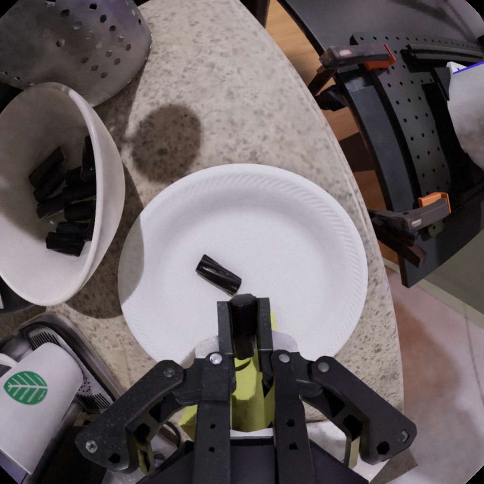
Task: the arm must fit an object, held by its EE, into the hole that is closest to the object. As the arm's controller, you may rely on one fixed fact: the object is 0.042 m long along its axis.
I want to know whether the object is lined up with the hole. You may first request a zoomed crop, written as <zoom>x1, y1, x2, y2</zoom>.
<zoom>170, 290, 290, 410</zoom>
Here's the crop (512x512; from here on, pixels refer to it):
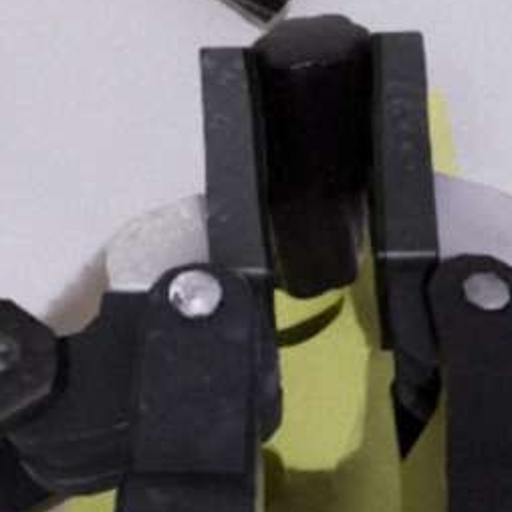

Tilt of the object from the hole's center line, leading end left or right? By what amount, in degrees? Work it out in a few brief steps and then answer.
Leading end at (313,271)
30 mm back along its center line: (306,108)
If it were straight, that would be at (260,114)
The difference has a component of 45.4 px right
At about 7.2 px/mm, that's 45.4 / 7.2 = 6.3 mm
Its back end leans asin(6.3 / 30) = 12° that way, so its leading end points left
Answer: Left, 12°

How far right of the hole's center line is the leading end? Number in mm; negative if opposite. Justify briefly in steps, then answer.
Leading end at (313,271), hole at (287,306)
Gap along the axis ≈ 5.8 mm
Pushed straight in, it lands at (321,297)
Its miss has a component of 36.1 px right
Scale that way ≈ 6.4 px/mm
Offset = 36.1 / 6.4 = 5.6 mm
Answer: 5.6
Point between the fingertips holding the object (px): (317,95)
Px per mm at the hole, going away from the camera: 4.1
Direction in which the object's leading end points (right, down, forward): [0.03, 0.98, 0.22]
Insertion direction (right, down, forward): [0.24, 0.94, 0.22]
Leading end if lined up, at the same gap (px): (277,281)
